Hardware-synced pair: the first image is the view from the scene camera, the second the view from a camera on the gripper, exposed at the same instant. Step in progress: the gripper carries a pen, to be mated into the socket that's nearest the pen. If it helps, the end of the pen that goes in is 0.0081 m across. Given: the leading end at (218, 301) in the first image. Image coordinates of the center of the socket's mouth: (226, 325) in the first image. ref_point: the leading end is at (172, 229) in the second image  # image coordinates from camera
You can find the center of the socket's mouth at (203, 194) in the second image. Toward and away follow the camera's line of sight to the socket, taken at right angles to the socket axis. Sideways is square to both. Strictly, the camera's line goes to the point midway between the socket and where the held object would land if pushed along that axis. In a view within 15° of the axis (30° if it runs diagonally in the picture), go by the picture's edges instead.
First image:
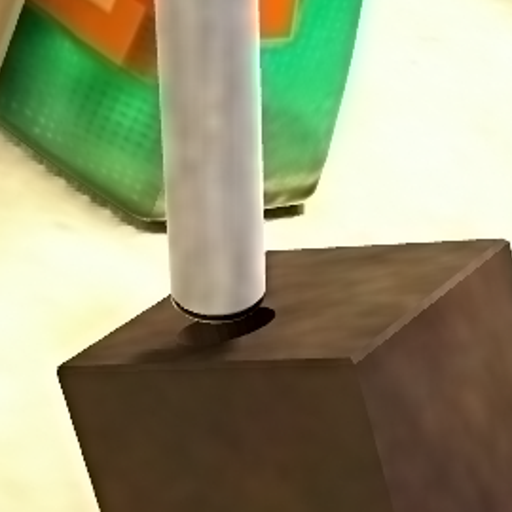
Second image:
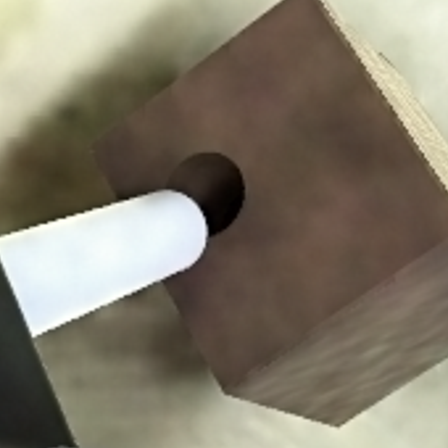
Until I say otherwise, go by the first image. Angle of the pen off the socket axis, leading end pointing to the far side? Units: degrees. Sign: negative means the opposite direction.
+17

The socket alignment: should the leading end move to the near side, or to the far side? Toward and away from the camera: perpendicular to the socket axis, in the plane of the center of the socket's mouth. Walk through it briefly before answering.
The first image: leading end at (218, 301), socket at (226, 325)
The second image: leading end at (172, 229), socket at (203, 194)
Let g be the gap along the axis, d the offset away from the first image's camera, and s the offset to the right in the first image
s ≈ -0.1 mm
In the first image it looks 2.2 mm out along the axis: 0.96 g + 0.29 d = 2.2
In the second image it looks 4.6 mm across the axis (down is positive): -0.98 d - 0.2 s = 4.6
Solving: g = 3.7 mm, d = -4.7 mm
Answer: Far side

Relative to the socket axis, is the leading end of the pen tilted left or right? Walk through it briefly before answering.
Leading end at (218, 301)
20 mm back along its center line: (210, 98)
If it were straight, that would be at (156, 83)
The difference has a component of 47.5 px right
At about 12.22 px/mm, that's 47.5 / 12.22 = 3.9 mm
Its tail end leans asin(3.9 / 20) = 11° that way, so its leading end points left
Answer: Left
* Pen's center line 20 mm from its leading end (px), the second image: (96, 257)
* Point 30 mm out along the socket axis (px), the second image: (59, 112)
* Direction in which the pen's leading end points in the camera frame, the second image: [0.38, -0.14, 0.91]
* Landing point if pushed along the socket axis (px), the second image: (188, 237)
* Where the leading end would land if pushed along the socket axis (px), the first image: (229, 340)
